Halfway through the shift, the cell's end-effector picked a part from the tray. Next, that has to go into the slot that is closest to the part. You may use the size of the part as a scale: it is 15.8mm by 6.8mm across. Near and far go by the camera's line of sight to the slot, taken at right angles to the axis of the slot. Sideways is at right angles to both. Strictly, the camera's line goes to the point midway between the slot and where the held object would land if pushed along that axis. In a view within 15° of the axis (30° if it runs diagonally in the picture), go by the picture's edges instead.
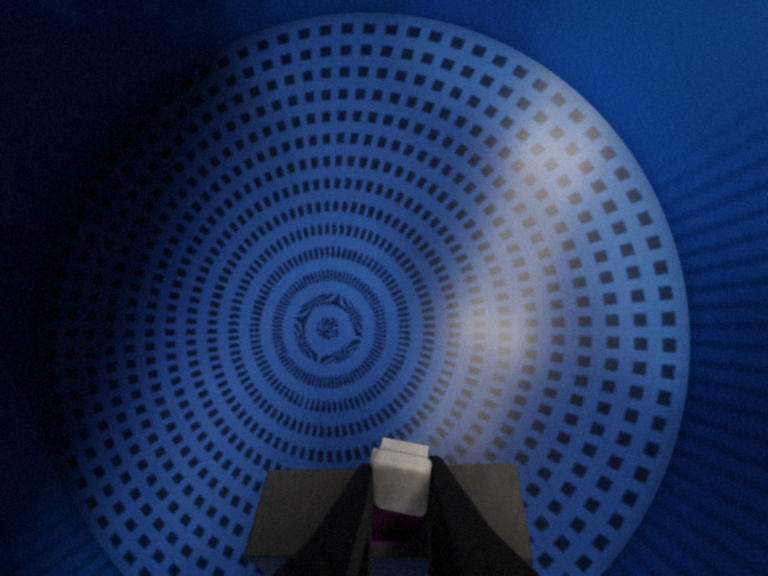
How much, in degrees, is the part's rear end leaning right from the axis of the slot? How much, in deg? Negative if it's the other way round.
11

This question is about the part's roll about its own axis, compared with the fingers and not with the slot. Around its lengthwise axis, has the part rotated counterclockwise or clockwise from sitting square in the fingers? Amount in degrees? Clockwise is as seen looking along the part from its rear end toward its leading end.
Clockwise, 10 degrees

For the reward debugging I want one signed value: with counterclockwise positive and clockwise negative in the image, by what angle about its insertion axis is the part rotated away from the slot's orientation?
-8°
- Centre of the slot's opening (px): (386, 525)
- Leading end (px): (401, 501)
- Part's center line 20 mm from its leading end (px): (402, 461)
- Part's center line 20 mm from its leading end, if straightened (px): (386, 464)
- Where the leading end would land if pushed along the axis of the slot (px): (407, 514)
